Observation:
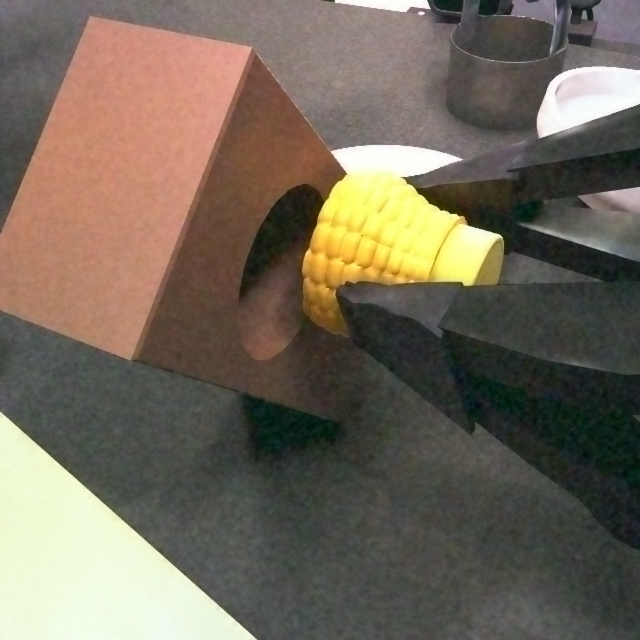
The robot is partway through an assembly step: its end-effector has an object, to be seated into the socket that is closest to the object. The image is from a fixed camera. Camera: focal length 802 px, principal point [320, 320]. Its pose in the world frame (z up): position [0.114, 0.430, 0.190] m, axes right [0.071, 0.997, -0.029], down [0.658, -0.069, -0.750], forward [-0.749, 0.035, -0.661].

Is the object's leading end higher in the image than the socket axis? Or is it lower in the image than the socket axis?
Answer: higher
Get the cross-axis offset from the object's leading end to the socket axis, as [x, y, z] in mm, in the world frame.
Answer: [13.5, -8.4, 1.3]
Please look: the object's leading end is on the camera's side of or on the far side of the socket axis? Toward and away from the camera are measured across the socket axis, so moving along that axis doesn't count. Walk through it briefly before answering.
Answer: Leading end at [339, 246], socket at [286, 273]
Gap along the axis ≈ 5.2 mm
Pushed straight in, it lands at [319, 241]
Its miss has a component of 22.4 px away from the camera
Scale that way ≈ 1.74 px/mm
Offset = 22.4 / 1.74 = 12.9 mm
So: far side
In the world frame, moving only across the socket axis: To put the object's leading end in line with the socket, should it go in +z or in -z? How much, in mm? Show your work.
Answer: Move down in the image ≈ 9.5 mm, along [0.56, -0.35, -0.75]
Move away from the camera ≈ -12.9 mm, along [-0.64, 0.40, -0.66]
z: 9.5 × -0.75 + -12.9 × -0.66 = 1.4 mm
So: +z, 1.4 mm
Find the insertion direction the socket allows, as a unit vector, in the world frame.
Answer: [-0.53, -0.85, 0.00]
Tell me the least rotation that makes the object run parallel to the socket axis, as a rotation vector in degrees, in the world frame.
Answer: [1, -1, 1]
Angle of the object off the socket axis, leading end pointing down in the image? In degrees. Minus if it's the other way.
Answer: -1
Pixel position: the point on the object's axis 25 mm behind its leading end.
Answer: [437, 277]
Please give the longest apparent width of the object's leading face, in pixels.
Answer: 161 px
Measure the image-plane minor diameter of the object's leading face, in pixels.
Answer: 59 px
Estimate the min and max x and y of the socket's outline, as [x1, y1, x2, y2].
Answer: [237, 185, 328, 359]
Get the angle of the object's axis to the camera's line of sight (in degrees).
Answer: 68°
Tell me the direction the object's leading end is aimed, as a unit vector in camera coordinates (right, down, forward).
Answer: [-0.88, -0.31, 0.36]
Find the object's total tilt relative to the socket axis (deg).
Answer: 1°
